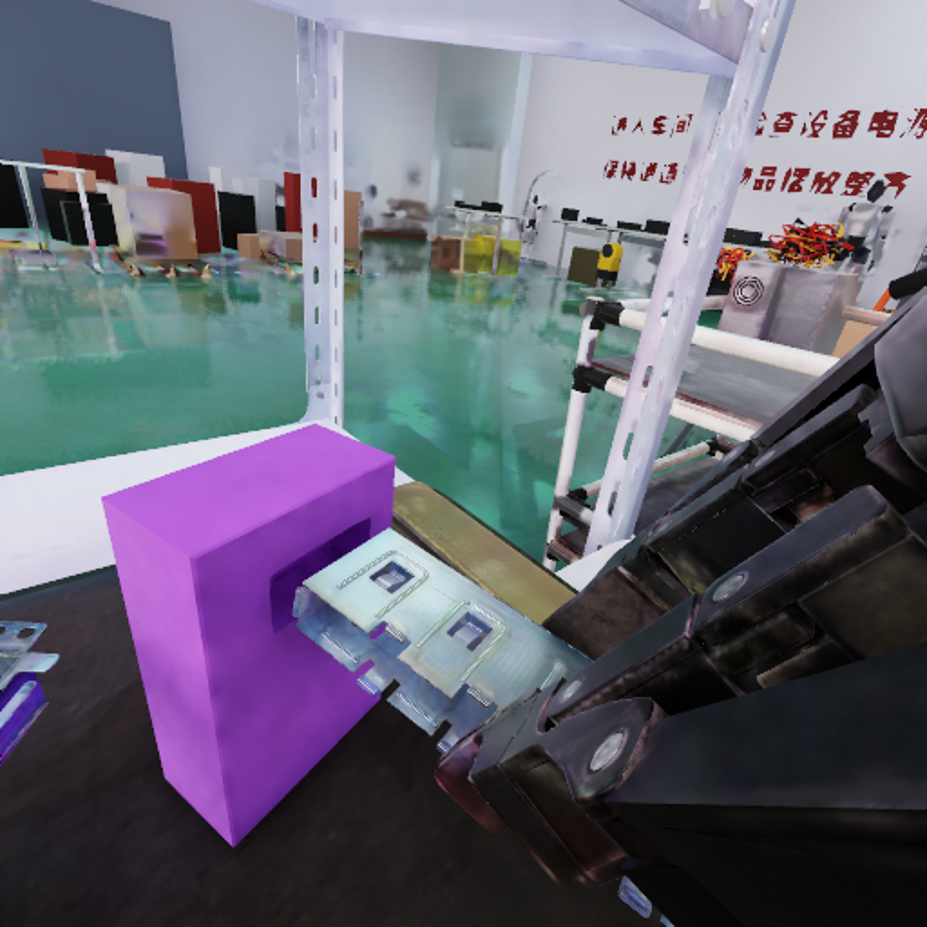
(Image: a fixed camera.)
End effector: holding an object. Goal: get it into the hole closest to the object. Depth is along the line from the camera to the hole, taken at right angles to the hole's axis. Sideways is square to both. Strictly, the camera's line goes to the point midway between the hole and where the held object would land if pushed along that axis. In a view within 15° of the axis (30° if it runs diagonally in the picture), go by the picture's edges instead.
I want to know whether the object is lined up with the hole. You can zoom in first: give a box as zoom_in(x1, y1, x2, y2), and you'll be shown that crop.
zoom_in(220, 320, 690, 790)
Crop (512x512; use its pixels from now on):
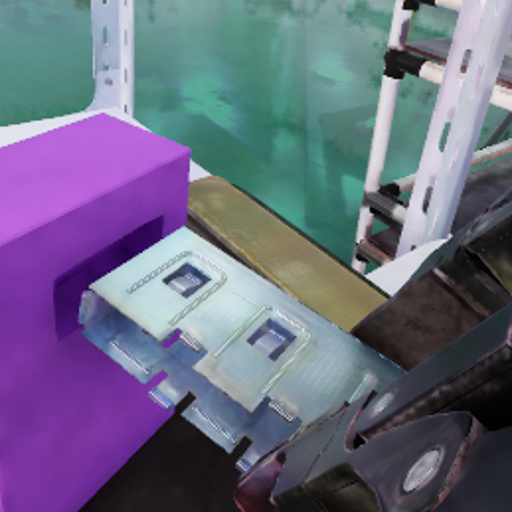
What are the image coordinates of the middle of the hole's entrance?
(113, 273)
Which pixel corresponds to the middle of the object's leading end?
(130, 273)
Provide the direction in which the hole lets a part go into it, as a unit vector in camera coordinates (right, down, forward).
[-0.83, -0.33, 0.44]
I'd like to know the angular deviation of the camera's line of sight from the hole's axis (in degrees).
56
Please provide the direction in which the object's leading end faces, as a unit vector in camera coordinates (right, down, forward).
[-0.80, -0.49, 0.35]
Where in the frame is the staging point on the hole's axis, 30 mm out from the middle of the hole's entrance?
(211, 330)
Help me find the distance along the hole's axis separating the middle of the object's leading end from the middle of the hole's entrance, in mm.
6
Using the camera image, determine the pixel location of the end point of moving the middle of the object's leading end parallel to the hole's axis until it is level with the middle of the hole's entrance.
(112, 262)
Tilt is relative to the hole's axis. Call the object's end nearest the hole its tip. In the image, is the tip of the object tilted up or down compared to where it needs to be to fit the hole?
up
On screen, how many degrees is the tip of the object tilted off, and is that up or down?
7°, up
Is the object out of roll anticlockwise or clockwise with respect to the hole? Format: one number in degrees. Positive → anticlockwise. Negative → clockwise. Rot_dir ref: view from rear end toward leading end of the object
-1
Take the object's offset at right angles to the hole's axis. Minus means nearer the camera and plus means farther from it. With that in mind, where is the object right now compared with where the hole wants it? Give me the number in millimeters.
-3 mm
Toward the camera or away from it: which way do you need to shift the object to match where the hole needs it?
Away
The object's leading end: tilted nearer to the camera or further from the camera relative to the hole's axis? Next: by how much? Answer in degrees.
8° nearer
